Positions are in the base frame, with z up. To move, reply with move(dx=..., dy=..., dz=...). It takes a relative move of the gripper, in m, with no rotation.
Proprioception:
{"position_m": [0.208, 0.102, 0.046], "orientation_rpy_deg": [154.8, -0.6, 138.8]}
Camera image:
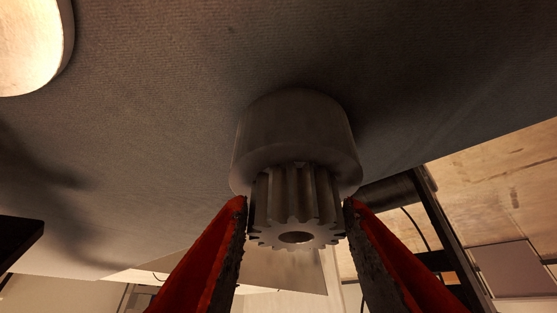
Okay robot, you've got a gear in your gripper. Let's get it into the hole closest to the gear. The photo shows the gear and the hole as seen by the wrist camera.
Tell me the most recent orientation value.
[154.8, -0.6, 138.8]
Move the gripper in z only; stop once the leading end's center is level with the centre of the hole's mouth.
move(dx=0.000, dy=0.000, dz=-0.002)
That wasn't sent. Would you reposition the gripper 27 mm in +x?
move(dx=0.027, dy=0.000, dz=0.000)
